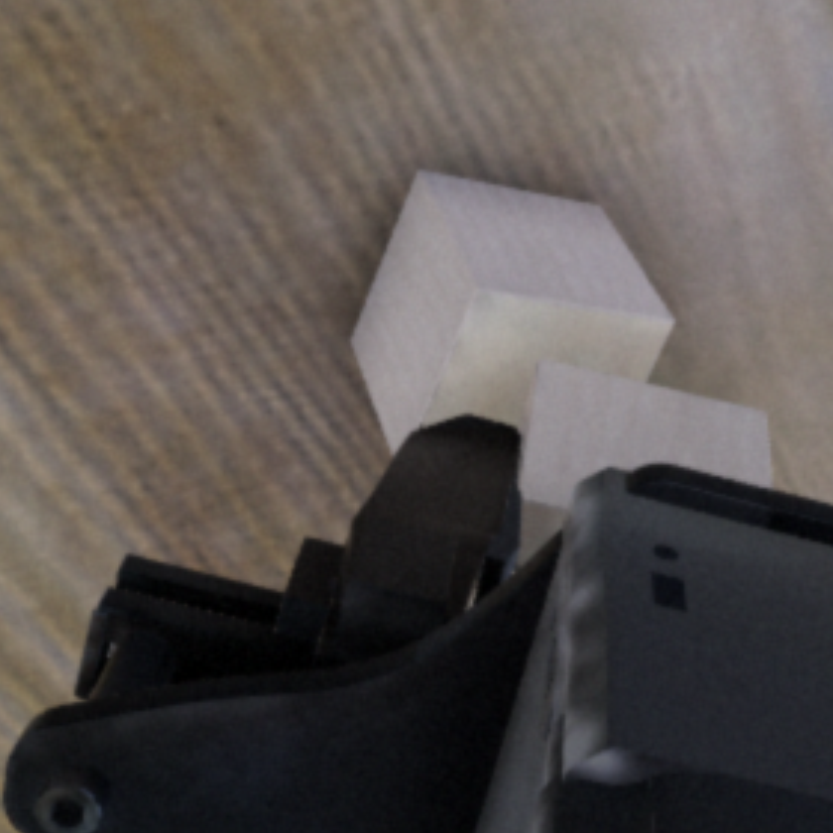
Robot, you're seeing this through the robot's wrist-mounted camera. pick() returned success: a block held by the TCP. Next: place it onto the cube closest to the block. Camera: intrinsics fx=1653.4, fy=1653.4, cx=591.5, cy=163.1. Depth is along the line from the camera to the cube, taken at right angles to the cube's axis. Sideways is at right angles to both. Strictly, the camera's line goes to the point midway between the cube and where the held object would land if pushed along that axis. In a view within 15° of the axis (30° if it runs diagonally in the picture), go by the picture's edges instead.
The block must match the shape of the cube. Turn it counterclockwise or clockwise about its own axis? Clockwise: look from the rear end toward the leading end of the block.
clockwise

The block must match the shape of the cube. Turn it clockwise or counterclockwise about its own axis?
clockwise

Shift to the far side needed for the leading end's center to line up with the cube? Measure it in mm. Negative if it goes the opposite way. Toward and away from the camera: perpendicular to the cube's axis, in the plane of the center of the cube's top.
-5

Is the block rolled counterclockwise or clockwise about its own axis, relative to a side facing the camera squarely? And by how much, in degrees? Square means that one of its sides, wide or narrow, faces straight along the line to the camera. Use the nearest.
clockwise, 11°

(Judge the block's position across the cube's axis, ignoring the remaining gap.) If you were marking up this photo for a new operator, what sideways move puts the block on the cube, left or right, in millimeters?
Left, 5 mm

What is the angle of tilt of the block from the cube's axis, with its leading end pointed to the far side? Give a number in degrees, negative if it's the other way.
+14

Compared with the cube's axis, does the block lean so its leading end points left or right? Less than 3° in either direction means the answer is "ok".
right

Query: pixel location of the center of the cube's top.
(538, 398)

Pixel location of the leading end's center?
(624, 474)

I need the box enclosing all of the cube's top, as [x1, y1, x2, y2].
[395, 287, 680, 496]

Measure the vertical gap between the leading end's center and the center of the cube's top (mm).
15 mm

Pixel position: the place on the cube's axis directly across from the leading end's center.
(574, 471)

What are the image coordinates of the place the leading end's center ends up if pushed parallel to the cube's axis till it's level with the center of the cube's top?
(586, 402)
